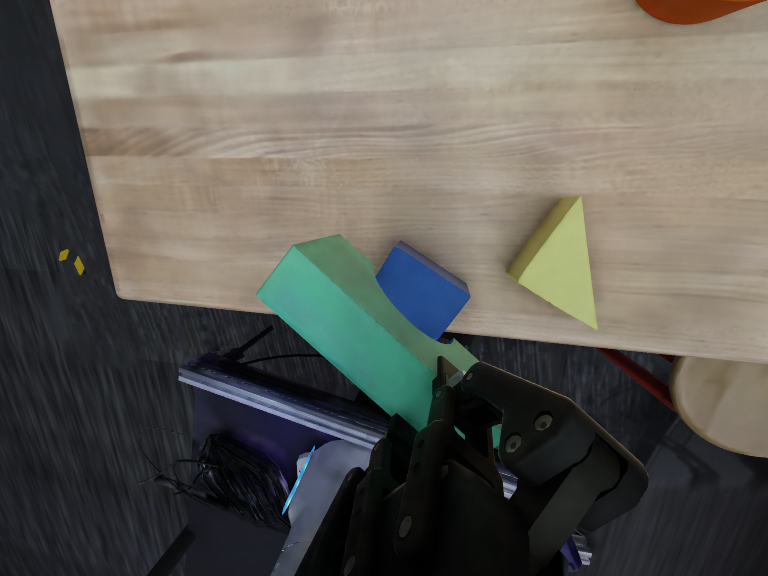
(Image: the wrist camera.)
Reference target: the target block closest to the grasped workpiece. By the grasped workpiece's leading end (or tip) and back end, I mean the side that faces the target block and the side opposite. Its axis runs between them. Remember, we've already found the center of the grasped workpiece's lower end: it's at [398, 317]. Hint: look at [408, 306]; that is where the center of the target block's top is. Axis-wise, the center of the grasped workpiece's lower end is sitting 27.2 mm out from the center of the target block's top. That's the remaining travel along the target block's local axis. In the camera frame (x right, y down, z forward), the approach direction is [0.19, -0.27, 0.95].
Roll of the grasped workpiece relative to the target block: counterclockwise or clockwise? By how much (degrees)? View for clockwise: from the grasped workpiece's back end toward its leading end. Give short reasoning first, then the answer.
Across its leading end, its midline runs from [325, 251] to [470, 382]
Matched to the target block, that would run from [316, 264] to [481, 372]
So it's rolled about 9° clockwise
So: 9 deg clockwise
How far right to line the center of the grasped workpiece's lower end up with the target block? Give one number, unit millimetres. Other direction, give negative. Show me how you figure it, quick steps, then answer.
Leading end at [398, 317], target block at [408, 306]
Gap along the axis ≈ 27.2 mm
Pushed straight on, it lands at [403, 306]
Its miss has a component of 5.0 px left
Scale that way ≈ 1.18 px/mm
Offset = 5.0 / 1.18 = 4.2 mm
So: 4.2
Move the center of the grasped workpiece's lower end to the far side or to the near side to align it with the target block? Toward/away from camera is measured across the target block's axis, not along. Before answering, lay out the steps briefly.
Leading end at [398, 317], target block at [408, 306]
Gap along the axis ≈ 27.2 mm
Pushed straight on, it lands at [403, 306]
Its miss has a component of 1.5 px to the far side
Scale that way ≈ 1.1 px/mm
Offset = 1.5 / 1.1 = 1.4 mm
So: Near side
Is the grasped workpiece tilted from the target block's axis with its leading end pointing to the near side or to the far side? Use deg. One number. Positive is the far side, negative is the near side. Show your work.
If it were straight, the grasped workpiece would be seen about 23° from end-on
It's seen about 22° from end-on
Its back end leans 23 - 22 = 1° to the near side, so its leading end points to the far side
So: 1
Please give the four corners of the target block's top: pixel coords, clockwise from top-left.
[394, 245], [472, 295], [420, 362], [350, 316]
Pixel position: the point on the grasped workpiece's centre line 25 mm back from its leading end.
[393, 330]
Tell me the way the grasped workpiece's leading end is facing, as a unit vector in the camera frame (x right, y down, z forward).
[0.18, -0.25, 0.95]
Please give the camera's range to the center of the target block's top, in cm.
25.9 cm
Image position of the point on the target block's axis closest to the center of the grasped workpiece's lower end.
[404, 318]
